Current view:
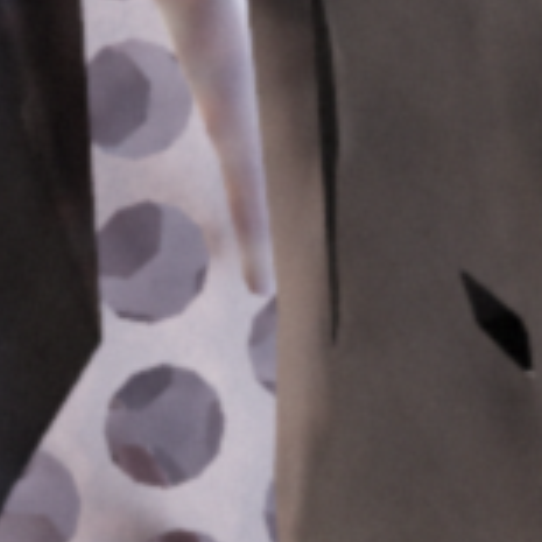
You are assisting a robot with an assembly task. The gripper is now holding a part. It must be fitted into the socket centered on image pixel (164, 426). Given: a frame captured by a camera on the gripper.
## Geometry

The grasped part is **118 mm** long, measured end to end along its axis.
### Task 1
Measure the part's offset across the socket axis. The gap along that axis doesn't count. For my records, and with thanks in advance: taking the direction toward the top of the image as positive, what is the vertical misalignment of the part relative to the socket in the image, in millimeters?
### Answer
+10 mm
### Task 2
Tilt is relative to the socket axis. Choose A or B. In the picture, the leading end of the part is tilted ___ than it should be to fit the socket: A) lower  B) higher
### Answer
A
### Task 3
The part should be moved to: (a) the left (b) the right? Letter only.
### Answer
a
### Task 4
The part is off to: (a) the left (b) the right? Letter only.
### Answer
b
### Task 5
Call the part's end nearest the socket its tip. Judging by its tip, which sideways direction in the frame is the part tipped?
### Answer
Right
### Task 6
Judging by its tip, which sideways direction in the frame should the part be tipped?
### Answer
Left
